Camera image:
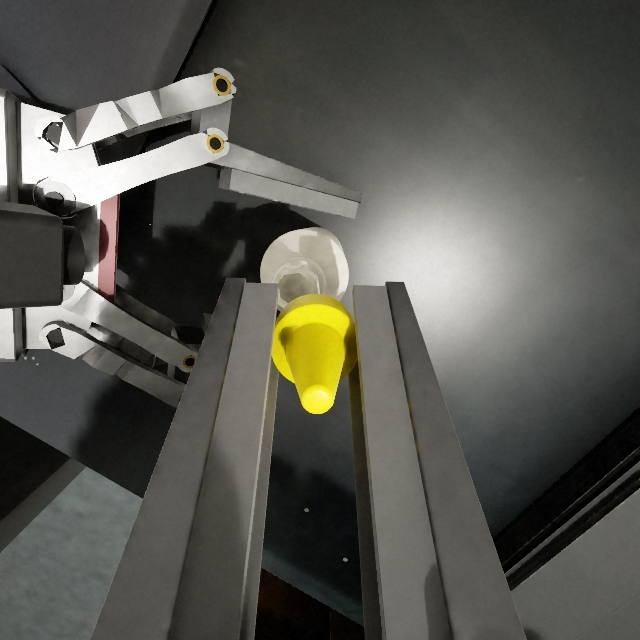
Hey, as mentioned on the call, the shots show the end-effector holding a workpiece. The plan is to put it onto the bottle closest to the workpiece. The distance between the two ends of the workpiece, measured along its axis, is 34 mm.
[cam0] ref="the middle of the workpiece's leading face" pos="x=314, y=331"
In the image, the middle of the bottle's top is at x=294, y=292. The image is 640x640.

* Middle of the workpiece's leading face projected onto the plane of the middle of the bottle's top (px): x=318, y=312
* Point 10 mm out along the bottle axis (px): x=290, y=300
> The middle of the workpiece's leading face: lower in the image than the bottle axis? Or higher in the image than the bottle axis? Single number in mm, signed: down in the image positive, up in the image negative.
6.0
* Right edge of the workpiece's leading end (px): x=354, y=331
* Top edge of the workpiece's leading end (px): x=314, y=292
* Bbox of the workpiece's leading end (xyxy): [275, 293, 354, 368]
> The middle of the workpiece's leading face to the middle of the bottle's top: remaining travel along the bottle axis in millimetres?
Hard to tell from nearly end-on: roughly 12 to 23 mm. A look from the side would help.
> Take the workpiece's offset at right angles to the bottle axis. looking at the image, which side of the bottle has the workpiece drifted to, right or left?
right
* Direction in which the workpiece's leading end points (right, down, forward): [-0.03, -0.29, 0.96]
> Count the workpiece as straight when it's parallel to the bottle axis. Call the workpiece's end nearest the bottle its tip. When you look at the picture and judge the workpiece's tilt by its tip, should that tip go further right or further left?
The tip should go further right.
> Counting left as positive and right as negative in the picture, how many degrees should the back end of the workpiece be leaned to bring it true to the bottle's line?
4°
